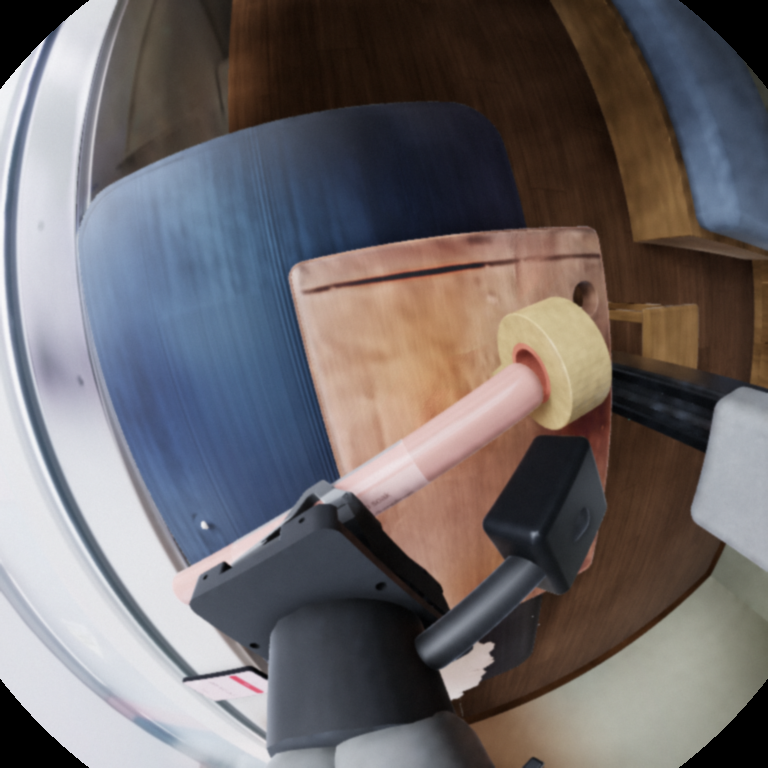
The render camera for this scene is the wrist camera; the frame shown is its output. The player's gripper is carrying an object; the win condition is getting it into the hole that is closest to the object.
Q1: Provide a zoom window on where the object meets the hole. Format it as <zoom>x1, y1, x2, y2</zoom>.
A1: <zoom>310, 280, 620, 590</zoom>
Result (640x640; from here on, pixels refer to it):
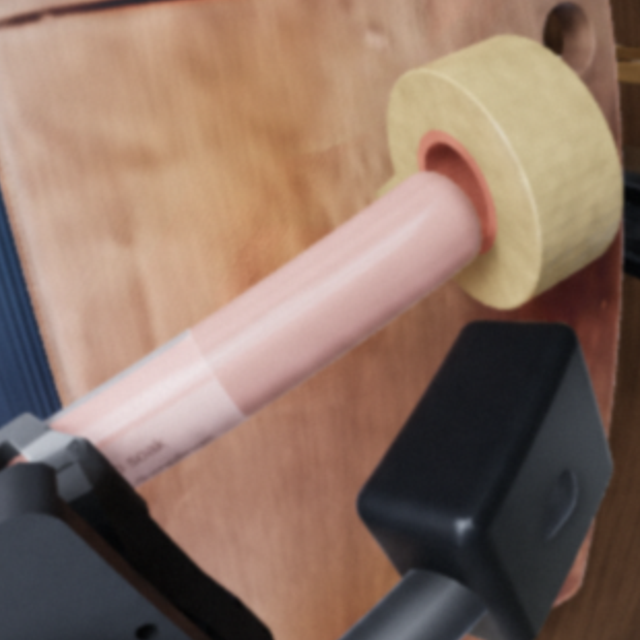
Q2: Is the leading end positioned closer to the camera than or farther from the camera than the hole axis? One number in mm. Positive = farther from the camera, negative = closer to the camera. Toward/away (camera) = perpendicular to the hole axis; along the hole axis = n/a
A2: -6.9
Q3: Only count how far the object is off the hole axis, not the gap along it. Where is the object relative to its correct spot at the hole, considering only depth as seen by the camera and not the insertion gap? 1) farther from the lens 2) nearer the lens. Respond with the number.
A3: 2
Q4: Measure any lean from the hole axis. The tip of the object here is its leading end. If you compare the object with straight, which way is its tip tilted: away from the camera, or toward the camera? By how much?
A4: Toward the camera, 9 degrees
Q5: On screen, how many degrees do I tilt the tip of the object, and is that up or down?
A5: 10°, down
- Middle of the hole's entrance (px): (455, 193)
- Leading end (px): (464, 201)
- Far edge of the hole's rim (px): (434, 203)
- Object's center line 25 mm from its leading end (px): (394, 253)
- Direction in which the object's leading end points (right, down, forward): [0.82, -0.56, -0.06]
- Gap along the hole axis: 2.2 mm
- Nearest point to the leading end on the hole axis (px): (449, 196)
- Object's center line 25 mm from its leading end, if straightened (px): (390, 238)
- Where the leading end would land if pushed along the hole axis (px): (470, 198)
